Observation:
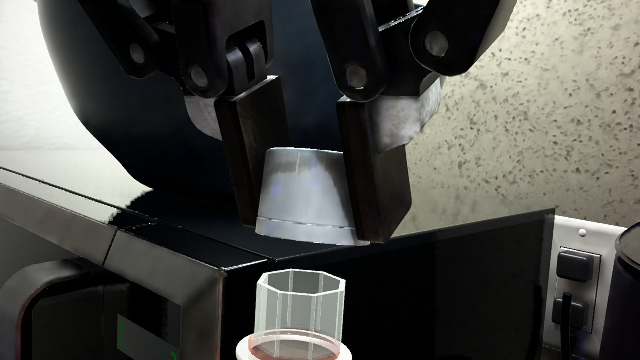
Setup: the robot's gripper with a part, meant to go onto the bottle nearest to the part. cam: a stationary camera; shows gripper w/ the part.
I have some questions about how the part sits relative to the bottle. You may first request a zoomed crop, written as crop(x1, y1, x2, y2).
crop(180, 120, 420, 360)
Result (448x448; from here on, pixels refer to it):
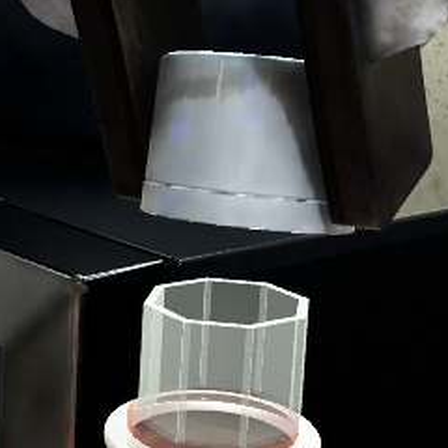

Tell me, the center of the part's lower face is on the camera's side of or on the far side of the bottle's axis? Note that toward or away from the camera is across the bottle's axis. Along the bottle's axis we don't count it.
Camera's side

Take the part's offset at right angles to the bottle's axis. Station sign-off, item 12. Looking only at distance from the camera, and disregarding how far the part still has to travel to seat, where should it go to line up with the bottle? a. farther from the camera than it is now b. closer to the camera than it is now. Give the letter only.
a

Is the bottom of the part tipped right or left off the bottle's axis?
Left

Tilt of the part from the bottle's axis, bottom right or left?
Left

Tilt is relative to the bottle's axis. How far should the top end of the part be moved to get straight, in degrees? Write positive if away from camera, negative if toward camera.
-9°

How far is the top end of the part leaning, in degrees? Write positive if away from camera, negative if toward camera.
+9°

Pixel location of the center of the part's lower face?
(246, 221)

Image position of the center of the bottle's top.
(228, 301)

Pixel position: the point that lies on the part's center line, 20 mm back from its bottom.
(261, 83)

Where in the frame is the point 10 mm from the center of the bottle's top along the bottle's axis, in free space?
(232, 235)

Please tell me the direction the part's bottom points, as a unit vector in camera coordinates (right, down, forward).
[-0.10, 0.99, -0.03]

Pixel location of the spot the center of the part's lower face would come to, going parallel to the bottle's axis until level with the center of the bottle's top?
(241, 307)

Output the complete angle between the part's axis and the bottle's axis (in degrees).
9 deg

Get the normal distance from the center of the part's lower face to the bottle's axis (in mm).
3 mm
